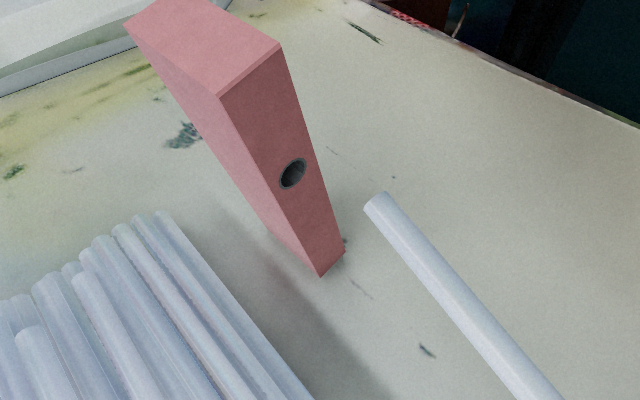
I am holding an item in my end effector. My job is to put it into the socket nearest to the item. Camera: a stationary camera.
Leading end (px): x=374, y=200
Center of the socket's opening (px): x=292, y=173
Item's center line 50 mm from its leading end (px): x=520, y=375
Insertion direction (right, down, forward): [-0.70, -0.56, 0.44]
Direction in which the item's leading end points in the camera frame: [-0.58, -0.75, 0.32]
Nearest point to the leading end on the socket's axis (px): x=356, y=224
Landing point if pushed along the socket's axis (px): x=308, y=151
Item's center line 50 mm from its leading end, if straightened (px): x=566, y=341
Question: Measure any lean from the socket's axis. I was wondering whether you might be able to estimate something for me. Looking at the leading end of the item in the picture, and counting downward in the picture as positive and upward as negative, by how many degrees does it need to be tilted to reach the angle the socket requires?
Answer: +13°
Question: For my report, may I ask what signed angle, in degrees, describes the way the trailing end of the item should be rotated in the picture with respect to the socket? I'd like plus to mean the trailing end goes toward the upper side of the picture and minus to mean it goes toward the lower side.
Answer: +13°
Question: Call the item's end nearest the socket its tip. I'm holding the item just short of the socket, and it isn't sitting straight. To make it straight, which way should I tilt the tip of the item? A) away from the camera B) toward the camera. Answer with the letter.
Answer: A
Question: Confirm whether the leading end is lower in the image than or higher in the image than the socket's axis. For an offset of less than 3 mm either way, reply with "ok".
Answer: Higher
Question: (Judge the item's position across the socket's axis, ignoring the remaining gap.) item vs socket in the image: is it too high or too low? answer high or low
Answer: high
